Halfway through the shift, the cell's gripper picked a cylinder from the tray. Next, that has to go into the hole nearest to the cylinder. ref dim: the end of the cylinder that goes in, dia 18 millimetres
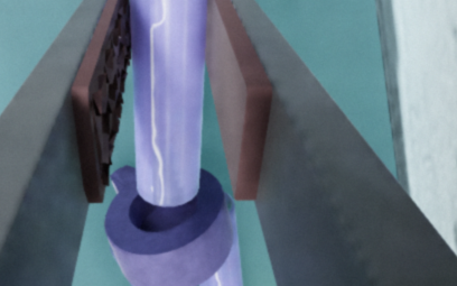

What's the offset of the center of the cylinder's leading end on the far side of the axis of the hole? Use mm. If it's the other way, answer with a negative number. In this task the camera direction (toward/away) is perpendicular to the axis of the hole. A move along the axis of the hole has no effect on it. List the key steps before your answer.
Leading end at (167, 187), hole at (163, 203)
Gap along the axis ≈ 11.3 mm
Pushed straight in, it lands at (177, 216)
Its miss has a component of 16.6 px toward the camera
Scale that way ≈ 2.21 px/mm
Offset = 16.6 / 2.21 = 7.5 mm
=> -7.5

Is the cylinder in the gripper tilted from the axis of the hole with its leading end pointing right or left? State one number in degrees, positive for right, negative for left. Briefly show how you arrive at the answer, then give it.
Leading end at (167, 187)
50 mm back along its center line: (169, 20)
If it were straight, that would be at (115, 26)
The difference has a component of 51.9 px right
At about 4.16 px/mm, that's 51.9 / 4.16 = 12.5 mm
Its back end leans asin(12.5 / 50) = 14° that way, so its leading end points left
=> -14

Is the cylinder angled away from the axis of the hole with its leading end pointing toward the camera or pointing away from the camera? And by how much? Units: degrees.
away, 4°

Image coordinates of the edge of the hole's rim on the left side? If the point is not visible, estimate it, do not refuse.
(128, 216)

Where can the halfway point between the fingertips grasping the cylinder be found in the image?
(168, 10)

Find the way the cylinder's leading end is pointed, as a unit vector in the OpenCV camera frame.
[-0.02, 0.92, 0.40]
